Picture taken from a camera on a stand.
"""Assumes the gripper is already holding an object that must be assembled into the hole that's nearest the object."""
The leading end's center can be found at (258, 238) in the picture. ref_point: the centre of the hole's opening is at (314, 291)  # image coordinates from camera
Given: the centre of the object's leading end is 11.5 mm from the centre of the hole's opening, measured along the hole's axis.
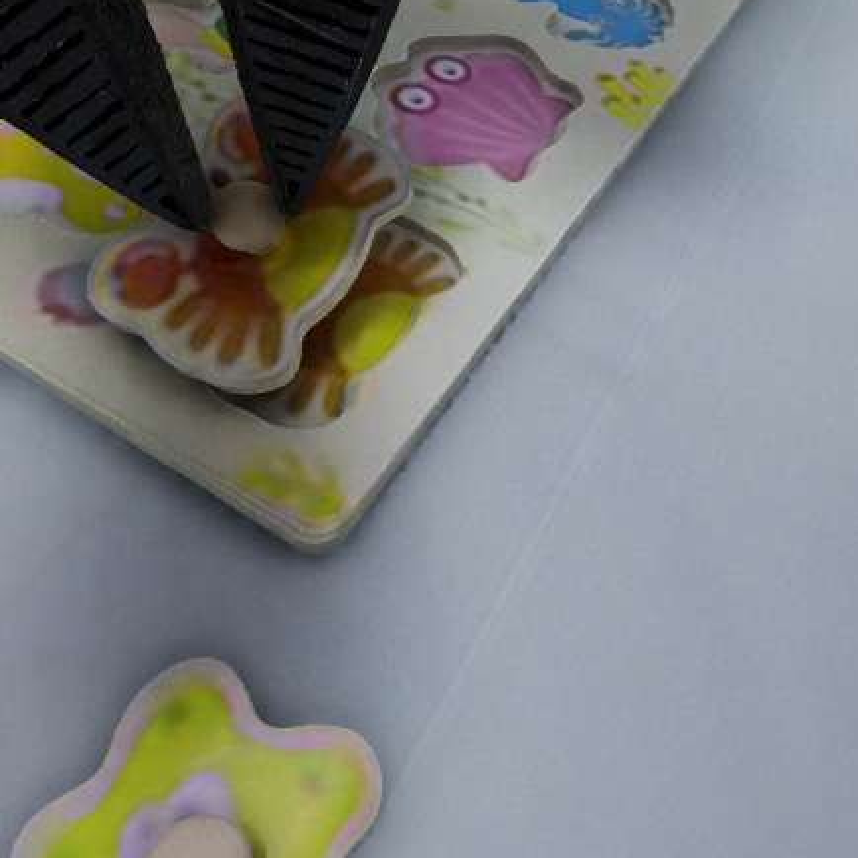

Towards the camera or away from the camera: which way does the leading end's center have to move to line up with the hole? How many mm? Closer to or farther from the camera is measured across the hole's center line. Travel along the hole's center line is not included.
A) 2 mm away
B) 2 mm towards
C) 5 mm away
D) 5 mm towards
D
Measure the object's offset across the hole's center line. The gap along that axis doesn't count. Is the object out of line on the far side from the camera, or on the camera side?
On the far side from the camera, 5 mm.
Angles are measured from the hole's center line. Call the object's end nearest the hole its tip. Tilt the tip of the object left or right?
Left
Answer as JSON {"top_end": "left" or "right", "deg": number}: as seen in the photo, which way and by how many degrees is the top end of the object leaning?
{"top_end": "left", "deg": 10}
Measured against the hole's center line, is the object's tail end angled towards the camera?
yes
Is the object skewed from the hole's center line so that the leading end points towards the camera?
no
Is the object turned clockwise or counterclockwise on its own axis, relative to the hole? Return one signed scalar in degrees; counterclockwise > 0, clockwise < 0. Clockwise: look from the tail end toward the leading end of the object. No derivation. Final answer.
+4
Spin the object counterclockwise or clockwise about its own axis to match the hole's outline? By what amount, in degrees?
clockwise, 4 degrees
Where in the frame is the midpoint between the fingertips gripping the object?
(247, 215)
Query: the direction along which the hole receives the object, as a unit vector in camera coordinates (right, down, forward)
[-0.16, 0.55, 0.82]
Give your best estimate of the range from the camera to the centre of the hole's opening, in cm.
15.6 cm
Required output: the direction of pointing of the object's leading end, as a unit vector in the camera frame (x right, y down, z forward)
[-0.04, 0.33, 0.94]
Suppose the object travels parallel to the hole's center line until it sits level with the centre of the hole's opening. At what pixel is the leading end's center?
(264, 276)
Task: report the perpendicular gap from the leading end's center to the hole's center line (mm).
11 mm
